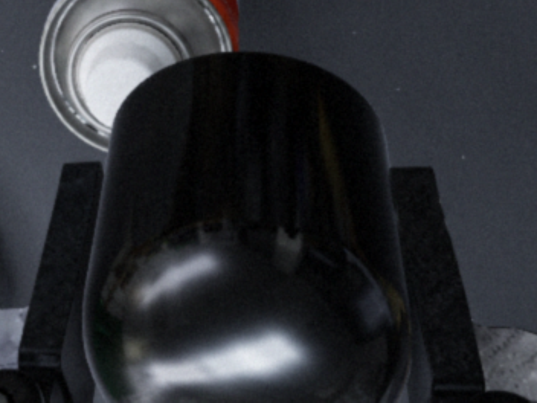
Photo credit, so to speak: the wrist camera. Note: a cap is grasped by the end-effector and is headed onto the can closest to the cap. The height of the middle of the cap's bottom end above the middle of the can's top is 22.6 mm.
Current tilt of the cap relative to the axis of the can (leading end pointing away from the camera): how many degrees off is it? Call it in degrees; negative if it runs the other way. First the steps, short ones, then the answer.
If it were straight, the cap would be seen about 23° from end-on
It's seen about 49° from end-on
Its tail end leans 49 - 23 = 26° farther from the camera, so its leading end points closer to the camera
Final answer: -26

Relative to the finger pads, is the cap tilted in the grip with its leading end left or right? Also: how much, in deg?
1° right

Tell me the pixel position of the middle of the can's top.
(121, 94)

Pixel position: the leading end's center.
(245, 152)

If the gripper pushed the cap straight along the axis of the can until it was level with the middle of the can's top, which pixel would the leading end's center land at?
(244, 111)
